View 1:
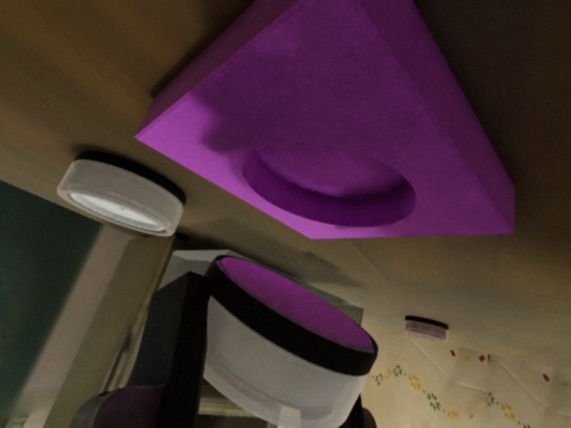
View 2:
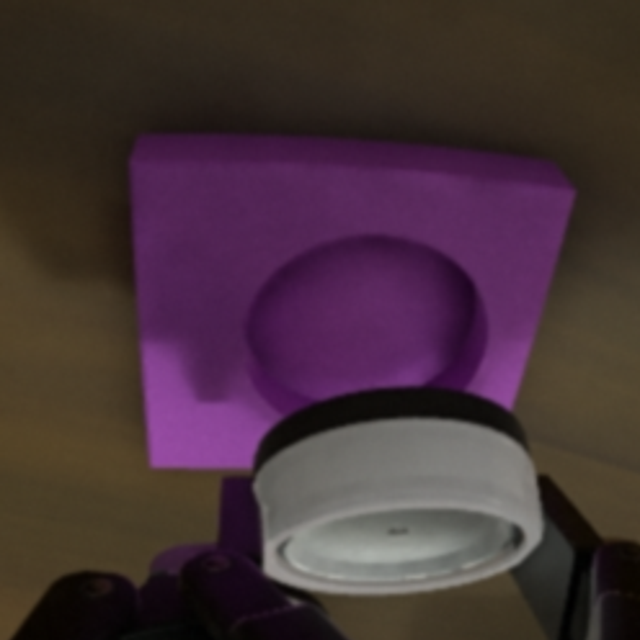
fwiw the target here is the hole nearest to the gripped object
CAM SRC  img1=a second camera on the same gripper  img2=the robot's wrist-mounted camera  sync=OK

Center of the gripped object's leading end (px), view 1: x=295, y=296
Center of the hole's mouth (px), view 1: x=324, y=193
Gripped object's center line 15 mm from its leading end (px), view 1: x=274, y=338
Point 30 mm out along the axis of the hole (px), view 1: x=303, y=275
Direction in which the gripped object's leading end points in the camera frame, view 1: [0.47, -0.88, 0.04]
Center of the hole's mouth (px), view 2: x=366, y=344
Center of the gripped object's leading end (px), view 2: x=390, y=453
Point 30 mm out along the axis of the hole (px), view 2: x=382, y=423
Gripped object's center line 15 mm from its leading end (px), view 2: x=396, y=519
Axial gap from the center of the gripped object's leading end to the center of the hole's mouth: 36.9 mm
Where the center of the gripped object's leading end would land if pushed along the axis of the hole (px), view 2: x=370, y=352
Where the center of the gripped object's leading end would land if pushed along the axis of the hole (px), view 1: x=321, y=195
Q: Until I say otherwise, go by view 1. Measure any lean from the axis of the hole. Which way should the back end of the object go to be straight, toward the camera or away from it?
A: Toward the camera, by 16°.
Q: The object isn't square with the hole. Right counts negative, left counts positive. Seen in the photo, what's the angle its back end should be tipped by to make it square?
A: -14°
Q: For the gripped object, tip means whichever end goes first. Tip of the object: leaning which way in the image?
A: Right
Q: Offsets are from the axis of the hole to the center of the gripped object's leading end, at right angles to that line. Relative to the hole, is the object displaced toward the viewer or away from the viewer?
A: Away from the viewer
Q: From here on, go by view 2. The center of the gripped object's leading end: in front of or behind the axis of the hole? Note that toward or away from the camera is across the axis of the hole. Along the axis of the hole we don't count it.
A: Behind
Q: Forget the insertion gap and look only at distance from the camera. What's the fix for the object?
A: Move it toward the camera.
